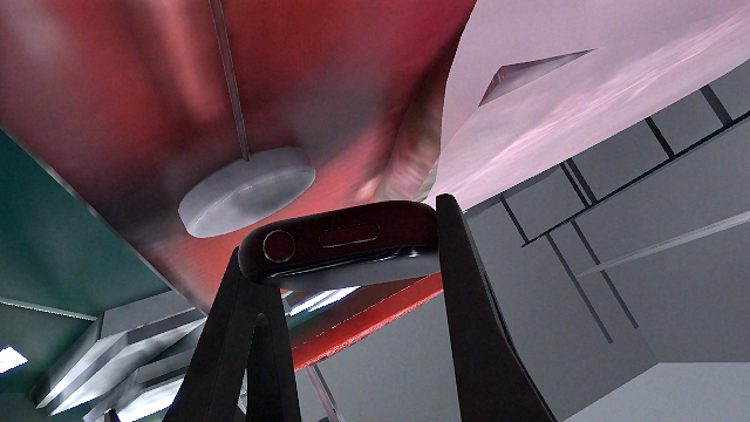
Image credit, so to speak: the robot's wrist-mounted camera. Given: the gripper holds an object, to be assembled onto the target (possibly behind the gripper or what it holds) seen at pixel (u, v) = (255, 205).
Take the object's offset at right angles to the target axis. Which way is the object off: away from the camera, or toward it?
away

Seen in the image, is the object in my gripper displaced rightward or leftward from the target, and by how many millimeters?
Rightward, 16.5 mm

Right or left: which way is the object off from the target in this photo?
It's off to the right.

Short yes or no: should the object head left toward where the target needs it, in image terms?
Yes

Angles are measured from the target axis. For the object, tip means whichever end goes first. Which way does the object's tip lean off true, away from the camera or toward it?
Away

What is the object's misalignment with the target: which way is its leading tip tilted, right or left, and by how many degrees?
Right, 21 degrees
